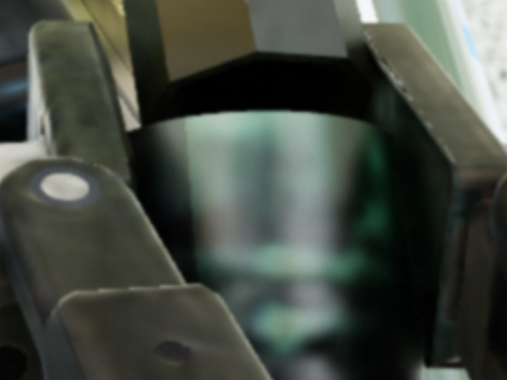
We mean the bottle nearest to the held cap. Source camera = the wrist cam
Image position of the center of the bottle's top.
(259, 113)

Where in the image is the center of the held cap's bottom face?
(243, 154)

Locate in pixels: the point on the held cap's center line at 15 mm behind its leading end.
(255, 299)

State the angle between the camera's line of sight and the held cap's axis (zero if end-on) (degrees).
75

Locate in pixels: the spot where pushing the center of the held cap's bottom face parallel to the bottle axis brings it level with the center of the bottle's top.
(233, 107)

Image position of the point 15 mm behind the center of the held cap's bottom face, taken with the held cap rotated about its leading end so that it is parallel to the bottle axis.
(269, 289)

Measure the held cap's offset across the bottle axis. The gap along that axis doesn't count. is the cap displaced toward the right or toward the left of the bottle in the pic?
toward the left

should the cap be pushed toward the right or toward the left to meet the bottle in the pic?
toward the right

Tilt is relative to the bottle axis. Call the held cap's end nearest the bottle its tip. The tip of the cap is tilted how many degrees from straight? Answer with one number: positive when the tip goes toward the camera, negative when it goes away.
+12°

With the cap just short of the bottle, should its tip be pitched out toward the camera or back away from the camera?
Back away from the camera

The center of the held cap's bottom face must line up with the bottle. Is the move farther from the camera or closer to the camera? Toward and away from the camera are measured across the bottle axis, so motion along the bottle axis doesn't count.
farther

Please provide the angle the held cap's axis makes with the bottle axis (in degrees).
13
